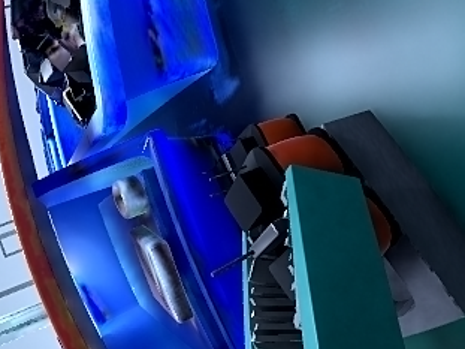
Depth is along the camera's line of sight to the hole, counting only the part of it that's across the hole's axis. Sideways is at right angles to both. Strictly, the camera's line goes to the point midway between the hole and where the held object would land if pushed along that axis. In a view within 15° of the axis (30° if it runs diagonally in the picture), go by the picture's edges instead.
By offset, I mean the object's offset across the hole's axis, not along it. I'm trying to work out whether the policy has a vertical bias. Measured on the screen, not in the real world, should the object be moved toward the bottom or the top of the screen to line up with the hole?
Bottom

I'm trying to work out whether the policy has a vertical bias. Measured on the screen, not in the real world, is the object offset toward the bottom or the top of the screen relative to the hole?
Top

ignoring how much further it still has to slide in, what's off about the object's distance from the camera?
it's too close
